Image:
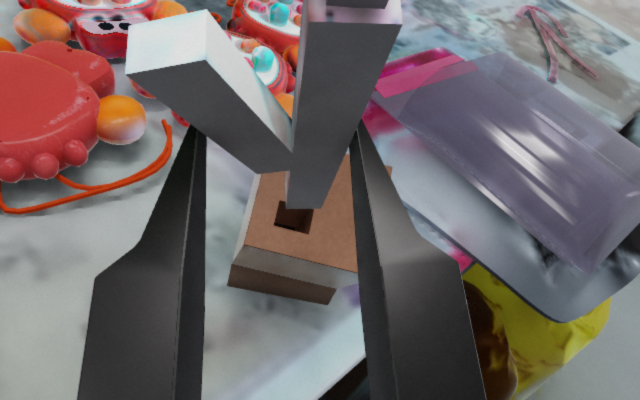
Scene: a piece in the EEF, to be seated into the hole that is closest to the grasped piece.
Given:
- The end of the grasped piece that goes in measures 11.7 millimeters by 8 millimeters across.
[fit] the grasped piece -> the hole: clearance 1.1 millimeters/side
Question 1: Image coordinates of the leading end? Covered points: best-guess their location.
(303, 196)
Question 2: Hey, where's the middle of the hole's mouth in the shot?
(294, 217)
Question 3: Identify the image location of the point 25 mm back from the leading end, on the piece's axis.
(311, 171)
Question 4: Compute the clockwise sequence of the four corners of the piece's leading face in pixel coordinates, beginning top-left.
(285, 184), (320, 184), (321, 208), (285, 209)
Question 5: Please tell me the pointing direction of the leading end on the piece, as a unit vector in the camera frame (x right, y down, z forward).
[-0.12, 0.25, 0.96]
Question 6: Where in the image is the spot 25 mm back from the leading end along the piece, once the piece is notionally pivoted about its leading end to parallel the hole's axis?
(325, 170)
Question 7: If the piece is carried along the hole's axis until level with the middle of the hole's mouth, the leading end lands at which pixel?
(283, 219)
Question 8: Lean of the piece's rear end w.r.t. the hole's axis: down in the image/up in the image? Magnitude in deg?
1° down
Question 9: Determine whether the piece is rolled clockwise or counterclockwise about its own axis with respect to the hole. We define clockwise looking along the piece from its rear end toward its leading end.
counterclockwise
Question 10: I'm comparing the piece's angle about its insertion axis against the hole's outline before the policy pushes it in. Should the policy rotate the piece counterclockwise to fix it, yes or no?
No.
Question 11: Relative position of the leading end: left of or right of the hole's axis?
left
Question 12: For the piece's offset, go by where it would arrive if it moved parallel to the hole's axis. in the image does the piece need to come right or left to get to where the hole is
right
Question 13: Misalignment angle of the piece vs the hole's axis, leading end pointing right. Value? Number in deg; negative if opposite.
+9
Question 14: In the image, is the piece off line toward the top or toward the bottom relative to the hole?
Toward the bottom
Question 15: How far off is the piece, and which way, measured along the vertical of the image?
1 mm toward the bottom
